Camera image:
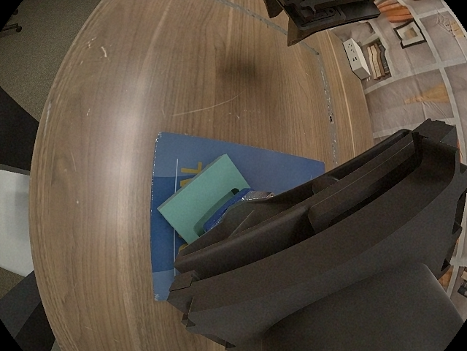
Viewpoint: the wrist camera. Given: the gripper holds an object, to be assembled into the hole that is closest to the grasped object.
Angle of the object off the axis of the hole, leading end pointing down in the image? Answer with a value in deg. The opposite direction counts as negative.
-4.0

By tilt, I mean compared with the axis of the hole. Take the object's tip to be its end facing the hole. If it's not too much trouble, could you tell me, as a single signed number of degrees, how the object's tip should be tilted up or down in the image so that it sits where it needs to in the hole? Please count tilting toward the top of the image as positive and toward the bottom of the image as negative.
-4.0°

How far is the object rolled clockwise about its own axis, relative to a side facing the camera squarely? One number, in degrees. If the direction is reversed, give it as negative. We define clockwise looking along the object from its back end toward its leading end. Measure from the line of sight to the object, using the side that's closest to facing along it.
28.9

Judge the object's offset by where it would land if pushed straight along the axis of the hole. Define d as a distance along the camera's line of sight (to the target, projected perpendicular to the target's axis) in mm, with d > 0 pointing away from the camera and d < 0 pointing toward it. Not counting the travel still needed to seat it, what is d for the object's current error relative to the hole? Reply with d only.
2

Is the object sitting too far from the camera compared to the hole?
Yes

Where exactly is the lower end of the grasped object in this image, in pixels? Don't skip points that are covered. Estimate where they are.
(231, 216)

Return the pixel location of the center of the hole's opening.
(224, 218)

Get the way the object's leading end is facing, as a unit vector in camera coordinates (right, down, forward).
[-0.45, 0.02, 0.89]

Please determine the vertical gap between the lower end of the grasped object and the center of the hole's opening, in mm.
9 mm

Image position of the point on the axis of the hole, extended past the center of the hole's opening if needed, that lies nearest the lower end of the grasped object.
(228, 219)

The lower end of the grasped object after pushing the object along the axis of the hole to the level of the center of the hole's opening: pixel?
(226, 215)
